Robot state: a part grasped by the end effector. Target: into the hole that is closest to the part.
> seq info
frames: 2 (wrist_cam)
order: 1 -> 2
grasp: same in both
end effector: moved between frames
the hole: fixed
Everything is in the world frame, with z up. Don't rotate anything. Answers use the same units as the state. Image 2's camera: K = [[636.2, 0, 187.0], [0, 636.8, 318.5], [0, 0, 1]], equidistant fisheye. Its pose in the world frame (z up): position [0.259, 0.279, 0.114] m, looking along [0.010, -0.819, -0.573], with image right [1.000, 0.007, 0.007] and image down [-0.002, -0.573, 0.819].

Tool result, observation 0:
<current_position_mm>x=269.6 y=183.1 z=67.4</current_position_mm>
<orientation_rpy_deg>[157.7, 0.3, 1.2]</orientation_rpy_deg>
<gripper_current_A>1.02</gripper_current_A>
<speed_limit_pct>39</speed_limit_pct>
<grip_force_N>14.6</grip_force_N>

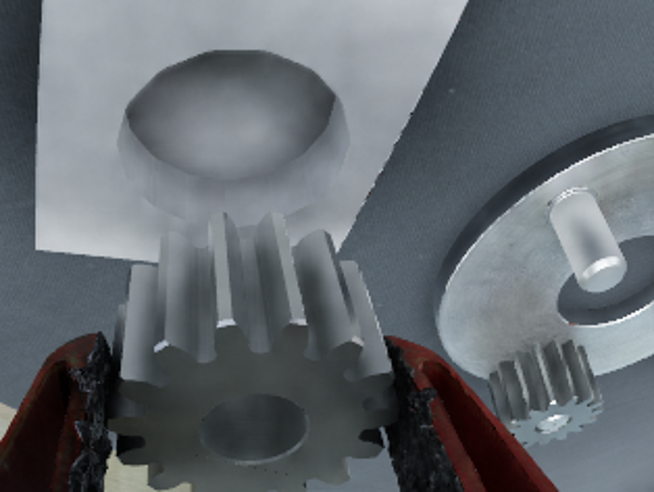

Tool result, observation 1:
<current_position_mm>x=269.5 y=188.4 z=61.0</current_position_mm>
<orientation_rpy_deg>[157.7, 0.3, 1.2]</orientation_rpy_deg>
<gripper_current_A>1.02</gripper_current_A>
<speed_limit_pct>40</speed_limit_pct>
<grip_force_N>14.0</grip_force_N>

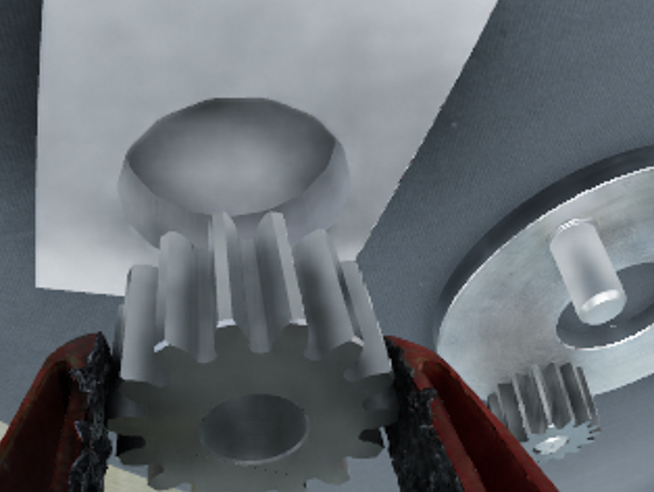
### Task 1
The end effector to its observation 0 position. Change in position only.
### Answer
x=0.1 y=-5.3 z=6.4
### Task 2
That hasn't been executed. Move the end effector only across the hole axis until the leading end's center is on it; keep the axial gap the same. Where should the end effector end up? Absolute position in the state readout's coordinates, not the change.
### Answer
x=269.0 y=194.4 z=61.0
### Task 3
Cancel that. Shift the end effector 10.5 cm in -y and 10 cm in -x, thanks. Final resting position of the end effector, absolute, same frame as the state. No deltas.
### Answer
x=169.5 y=83.4 z=61.0
